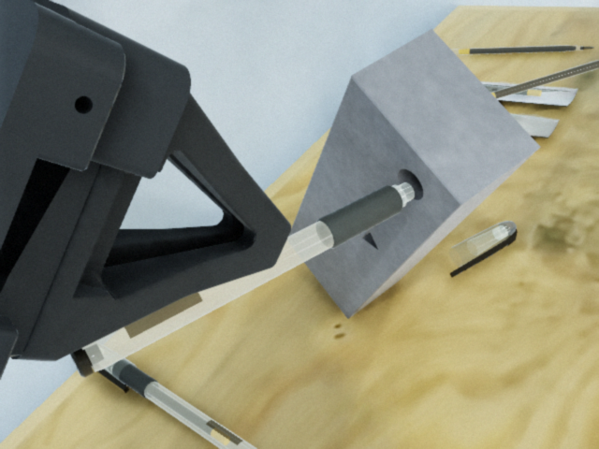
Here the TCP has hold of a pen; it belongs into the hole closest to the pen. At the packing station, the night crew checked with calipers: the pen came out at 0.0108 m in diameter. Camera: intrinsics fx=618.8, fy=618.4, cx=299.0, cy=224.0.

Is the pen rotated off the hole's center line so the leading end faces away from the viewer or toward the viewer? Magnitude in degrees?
Away, 5.6 degrees
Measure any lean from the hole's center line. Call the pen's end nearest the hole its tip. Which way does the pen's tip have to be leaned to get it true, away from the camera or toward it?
Toward
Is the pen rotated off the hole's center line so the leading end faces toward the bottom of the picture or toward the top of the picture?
Down
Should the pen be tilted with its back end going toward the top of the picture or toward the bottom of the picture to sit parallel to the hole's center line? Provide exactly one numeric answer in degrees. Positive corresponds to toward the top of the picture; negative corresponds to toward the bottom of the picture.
-6.0
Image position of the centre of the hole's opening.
(410, 184)
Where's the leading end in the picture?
(408, 191)
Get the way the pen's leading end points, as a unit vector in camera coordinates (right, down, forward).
[0.81, -0.41, 0.42]
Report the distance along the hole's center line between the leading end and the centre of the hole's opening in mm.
2.9 mm
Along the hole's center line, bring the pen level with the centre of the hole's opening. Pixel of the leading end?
(413, 186)
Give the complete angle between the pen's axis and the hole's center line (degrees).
8.2 degrees
